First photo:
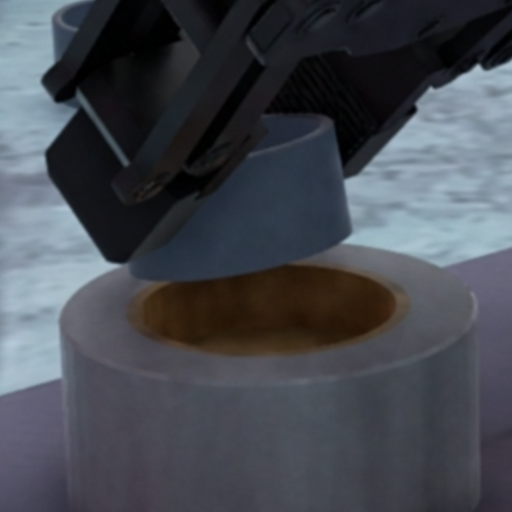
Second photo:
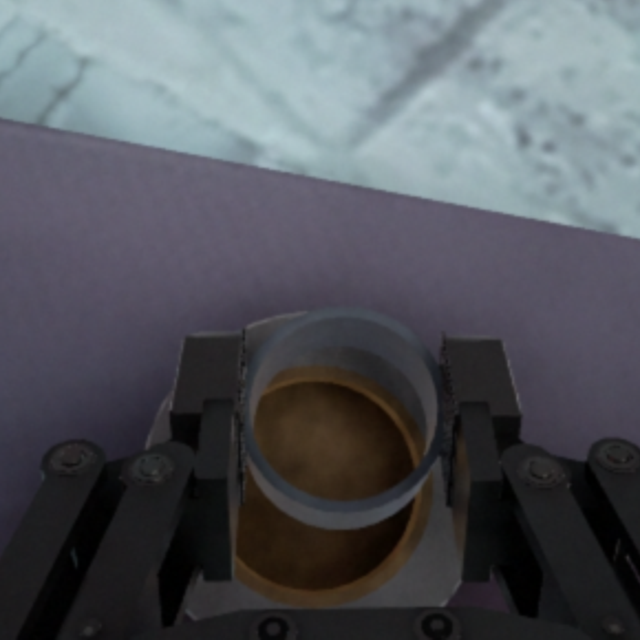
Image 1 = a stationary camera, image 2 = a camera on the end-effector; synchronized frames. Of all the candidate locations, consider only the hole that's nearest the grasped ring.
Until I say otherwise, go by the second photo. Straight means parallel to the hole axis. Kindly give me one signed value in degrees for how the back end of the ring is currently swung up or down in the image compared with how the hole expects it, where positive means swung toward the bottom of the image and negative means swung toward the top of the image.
-11°
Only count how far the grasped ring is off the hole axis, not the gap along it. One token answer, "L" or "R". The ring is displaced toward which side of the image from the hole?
R
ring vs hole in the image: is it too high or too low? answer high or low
high
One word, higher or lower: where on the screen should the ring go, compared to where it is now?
lower
